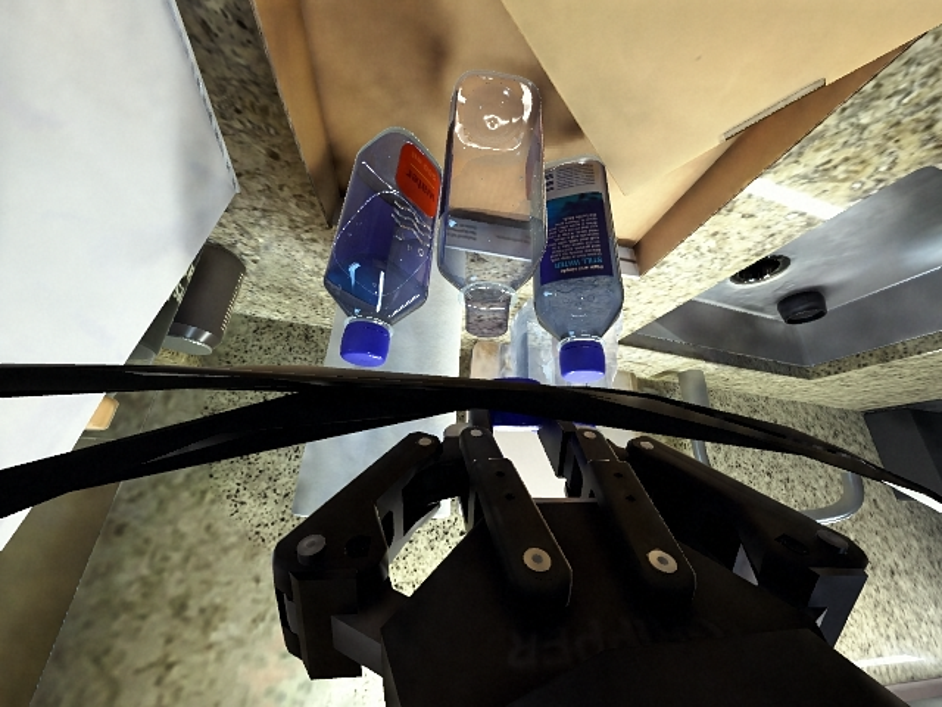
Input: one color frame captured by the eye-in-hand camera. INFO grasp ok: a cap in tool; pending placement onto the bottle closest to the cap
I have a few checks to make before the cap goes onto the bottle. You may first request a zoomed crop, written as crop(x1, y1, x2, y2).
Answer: crop(440, 280, 600, 440)
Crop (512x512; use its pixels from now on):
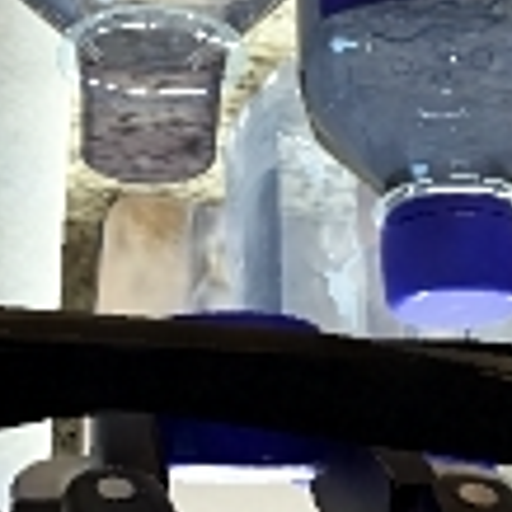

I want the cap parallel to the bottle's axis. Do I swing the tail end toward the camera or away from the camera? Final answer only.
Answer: toward

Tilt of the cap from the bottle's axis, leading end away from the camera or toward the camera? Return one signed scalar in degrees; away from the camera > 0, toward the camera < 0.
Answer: -5.7

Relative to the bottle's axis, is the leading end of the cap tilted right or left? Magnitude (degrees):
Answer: left, 1.2°
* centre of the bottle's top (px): (148, 156)
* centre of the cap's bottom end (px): (228, 331)
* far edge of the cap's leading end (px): (224, 348)
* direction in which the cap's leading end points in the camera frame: [0.02, -0.96, 0.29]
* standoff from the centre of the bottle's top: 31.3 mm
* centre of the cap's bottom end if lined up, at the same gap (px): (143, 334)
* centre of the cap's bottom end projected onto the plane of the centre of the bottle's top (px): (228, 150)
